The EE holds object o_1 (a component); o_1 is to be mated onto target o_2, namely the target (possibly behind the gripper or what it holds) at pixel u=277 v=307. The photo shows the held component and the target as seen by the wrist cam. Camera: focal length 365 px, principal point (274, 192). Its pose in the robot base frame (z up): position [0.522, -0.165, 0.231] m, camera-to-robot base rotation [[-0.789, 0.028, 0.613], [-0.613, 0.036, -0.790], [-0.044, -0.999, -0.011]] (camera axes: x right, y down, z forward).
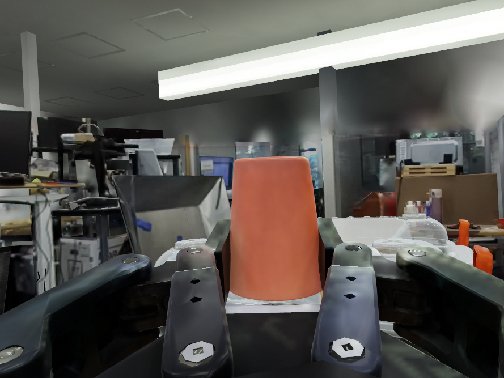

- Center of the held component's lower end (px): (276, 284)
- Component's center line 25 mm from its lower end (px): (273, 225)
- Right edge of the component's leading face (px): (325, 282)
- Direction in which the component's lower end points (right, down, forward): [0.04, 1.00, 0.07]

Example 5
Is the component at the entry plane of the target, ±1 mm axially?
No
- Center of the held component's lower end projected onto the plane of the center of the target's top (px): (277, 309)

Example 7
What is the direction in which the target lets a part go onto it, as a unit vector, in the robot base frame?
[0.00, 0.00, -1.00]

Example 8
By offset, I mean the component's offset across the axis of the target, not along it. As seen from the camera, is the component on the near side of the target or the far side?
near

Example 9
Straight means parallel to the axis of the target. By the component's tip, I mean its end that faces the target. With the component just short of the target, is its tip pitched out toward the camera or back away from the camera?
Back away from the camera

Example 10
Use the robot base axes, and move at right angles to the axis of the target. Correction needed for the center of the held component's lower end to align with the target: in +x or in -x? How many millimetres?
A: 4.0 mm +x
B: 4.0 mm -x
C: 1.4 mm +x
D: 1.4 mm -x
C

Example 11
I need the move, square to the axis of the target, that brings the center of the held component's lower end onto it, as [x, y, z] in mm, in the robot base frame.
[1.4, -2.0, 0.0]
